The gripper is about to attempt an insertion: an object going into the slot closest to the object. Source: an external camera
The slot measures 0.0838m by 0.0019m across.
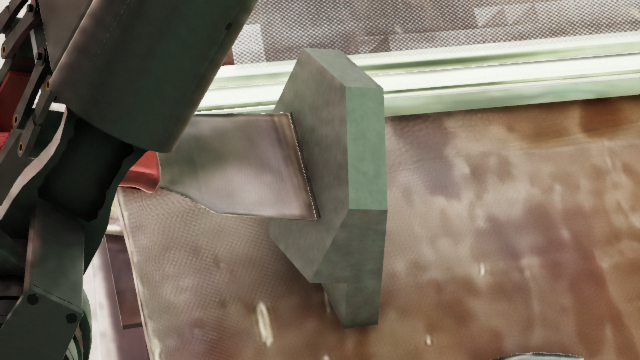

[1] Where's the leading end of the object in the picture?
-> (302, 166)

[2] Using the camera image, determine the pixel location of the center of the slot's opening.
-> (305, 164)

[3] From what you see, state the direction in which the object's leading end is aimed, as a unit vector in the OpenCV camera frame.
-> [0.92, 0.02, 0.38]

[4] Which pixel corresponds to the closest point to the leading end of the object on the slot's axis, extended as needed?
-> (304, 164)

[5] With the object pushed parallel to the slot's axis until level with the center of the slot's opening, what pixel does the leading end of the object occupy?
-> (303, 166)

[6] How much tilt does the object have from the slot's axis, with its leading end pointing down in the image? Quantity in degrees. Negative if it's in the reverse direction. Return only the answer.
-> -0.7

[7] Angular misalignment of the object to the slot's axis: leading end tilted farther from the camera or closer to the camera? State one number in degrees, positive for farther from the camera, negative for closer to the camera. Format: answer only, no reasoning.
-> -0.4

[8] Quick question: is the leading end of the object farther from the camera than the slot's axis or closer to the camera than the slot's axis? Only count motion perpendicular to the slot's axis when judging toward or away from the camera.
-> Farther

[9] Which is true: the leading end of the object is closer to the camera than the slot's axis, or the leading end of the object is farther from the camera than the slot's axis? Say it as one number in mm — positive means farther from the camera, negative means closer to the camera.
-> 2.7

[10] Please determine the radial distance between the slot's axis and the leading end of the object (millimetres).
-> 3.0 mm
